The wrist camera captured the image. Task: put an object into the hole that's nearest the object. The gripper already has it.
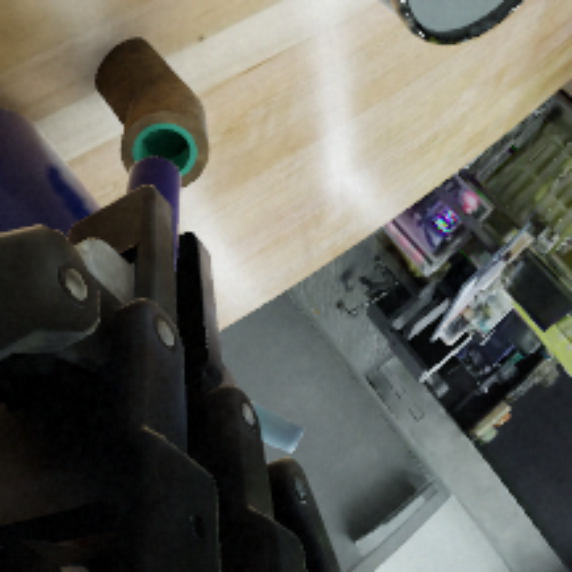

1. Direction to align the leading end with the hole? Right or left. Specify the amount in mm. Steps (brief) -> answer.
Leading end at (155, 176), hole at (164, 152)
Gap along the axis ≈ 24.2 mm
Pushed straight in, it lands at (158, 136)
Its miss has a component of 7.6 px left
Scale that way ≈ 3.65 px/mm
Offset = 7.6 / 3.65 = 2.1 mm
Final answer: right, 2.1 mm
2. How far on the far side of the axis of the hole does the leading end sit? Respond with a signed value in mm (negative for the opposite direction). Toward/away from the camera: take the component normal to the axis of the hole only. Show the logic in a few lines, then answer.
Leading end at (155, 176), hole at (164, 152)
Gap along the axis ≈ 24.2 mm
Pushed straight in, it lands at (158, 136)
Its miss has a component of 16.2 px closer to the camera
Scale that way ≈ 3.32 px/mm
Offset = 16.2 / 3.32 = 4.9 mm
Final answer: -4.9
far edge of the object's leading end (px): (153, 197)
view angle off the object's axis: 36°
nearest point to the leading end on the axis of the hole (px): (162, 195)
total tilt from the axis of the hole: 9°
